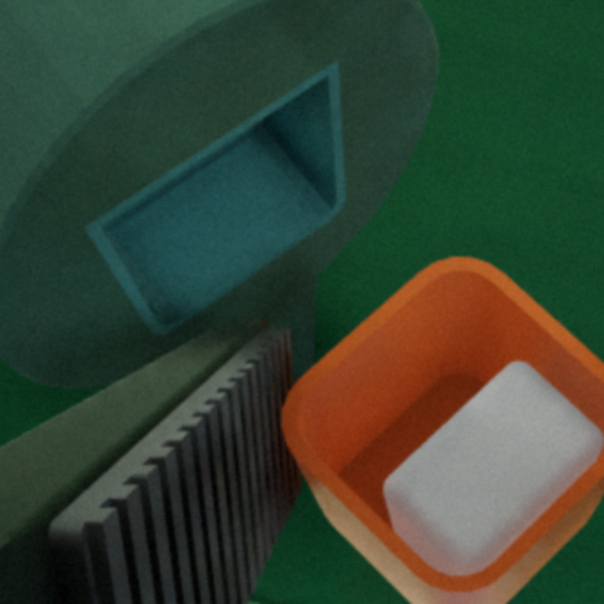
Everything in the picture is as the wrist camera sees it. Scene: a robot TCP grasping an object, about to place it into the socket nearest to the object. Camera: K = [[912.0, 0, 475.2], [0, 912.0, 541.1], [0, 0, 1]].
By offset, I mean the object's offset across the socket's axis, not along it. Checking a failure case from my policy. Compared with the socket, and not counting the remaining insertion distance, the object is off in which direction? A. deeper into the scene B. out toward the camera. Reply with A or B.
B

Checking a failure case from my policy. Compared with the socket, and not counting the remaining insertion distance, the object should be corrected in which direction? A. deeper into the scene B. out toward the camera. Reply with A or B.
A

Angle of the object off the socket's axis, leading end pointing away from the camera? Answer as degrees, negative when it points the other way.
6

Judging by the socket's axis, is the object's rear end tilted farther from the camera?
no

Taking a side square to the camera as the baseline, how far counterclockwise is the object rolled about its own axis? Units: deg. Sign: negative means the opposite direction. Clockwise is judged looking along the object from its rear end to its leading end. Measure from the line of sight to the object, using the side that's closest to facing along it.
-14

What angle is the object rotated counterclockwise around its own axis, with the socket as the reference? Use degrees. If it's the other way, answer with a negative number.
0

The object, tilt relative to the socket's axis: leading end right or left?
left

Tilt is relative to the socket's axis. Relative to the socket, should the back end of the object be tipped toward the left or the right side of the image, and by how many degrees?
Toward the left side, 7 degrees

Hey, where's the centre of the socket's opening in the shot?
(237, 216)

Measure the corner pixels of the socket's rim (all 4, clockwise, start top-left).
(100, 226), (328, 75), (337, 209), (163, 331)

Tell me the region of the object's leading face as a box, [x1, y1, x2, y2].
[273, 249, 447, 484]

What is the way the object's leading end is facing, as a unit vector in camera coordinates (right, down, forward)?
[-0.71, -0.69, 0.15]

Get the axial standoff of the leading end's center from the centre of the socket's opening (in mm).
30.5

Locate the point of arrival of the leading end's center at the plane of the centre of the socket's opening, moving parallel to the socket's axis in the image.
(231, 206)

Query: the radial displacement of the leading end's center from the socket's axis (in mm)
3.3
